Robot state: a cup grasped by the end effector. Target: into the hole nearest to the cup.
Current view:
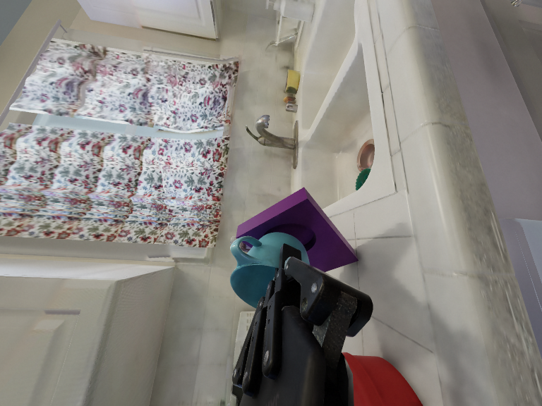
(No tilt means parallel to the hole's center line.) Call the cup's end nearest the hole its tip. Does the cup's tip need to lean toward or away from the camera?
It needs to lean toward the camera.
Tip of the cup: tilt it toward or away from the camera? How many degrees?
Toward, 9.0°
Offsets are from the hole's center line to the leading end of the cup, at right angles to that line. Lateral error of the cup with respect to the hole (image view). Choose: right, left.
Left
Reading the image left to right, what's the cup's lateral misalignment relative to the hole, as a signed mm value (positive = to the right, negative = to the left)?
-10.7 mm
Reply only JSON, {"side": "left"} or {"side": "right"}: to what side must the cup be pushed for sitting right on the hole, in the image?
{"side": "right"}
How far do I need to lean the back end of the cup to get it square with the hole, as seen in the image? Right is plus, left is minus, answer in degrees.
13.9°
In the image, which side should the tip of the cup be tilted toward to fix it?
Left
